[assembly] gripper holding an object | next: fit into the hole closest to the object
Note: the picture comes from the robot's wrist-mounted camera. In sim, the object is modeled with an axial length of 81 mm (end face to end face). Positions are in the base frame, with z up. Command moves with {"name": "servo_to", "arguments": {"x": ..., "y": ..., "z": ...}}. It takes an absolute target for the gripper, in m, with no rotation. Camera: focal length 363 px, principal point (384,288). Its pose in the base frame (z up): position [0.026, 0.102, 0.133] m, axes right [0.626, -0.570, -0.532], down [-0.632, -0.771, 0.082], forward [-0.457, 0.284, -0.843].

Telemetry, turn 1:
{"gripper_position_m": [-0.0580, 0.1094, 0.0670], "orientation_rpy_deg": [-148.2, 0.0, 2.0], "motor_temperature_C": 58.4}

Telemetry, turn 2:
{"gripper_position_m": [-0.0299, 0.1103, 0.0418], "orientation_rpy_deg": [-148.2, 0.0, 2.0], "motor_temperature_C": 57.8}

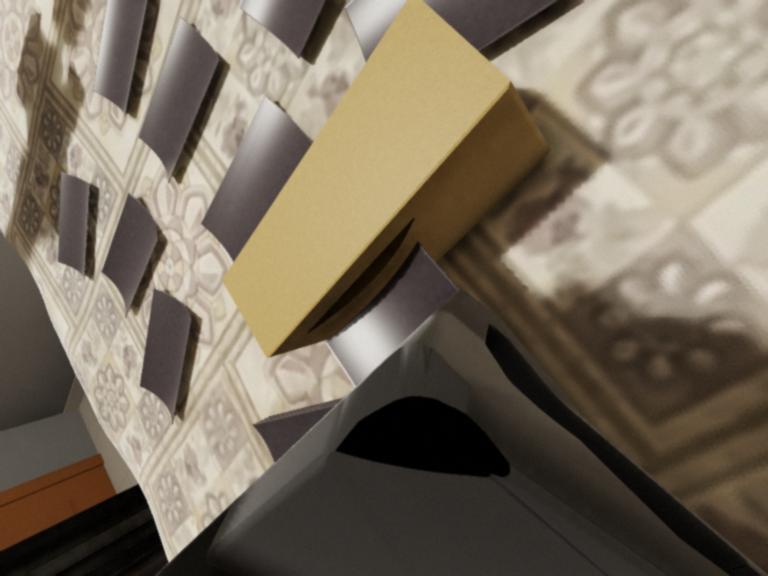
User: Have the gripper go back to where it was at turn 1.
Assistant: {"name": "servo_to", "arguments": {"x": -0.0580, "y": 0.1094, "z": 0.0670}}
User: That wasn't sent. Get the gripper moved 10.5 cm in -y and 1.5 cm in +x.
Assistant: {"name": "servo_to", "arguments": {"x": -0.0149, "y": 0.0053, "z": 0.0418}}
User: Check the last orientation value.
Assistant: [-148.2, 0.0, 2.0]
